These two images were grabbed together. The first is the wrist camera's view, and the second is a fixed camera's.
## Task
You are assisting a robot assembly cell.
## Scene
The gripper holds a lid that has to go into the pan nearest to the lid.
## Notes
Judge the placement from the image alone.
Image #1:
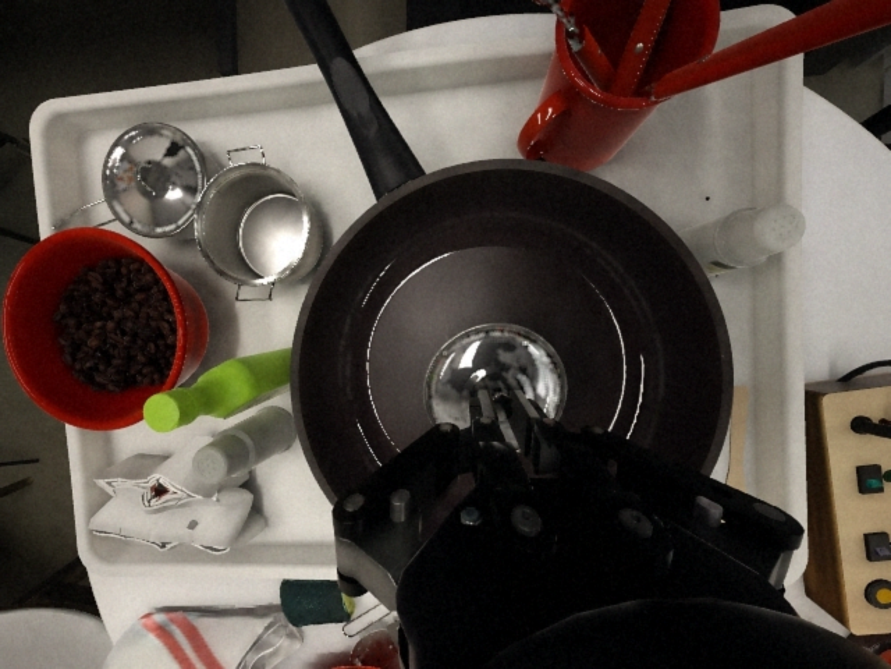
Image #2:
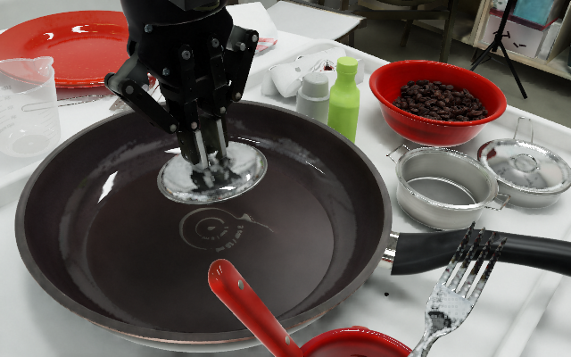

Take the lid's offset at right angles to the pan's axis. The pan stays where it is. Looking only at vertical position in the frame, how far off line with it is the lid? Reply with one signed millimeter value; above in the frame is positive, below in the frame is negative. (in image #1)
-3.3 mm
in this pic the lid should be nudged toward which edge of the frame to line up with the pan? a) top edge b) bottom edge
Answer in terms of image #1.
a
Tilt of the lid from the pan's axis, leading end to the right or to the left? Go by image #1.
left
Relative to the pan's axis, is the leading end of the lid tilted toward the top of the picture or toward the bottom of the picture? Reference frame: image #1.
up
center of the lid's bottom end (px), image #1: [494, 392]
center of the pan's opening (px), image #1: [496, 383]
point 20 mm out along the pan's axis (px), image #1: [500, 390]
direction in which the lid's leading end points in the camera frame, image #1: [0.01, -0.20, 0.98]
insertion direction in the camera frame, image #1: [0.07, -0.04, 1.00]
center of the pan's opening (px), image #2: [212, 187]
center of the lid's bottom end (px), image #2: [212, 172]
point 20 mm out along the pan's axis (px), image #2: [212, 168]
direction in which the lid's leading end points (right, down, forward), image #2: [0.09, 0.82, 0.56]
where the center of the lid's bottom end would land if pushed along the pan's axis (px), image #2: [213, 183]
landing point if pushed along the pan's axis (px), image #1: [492, 387]
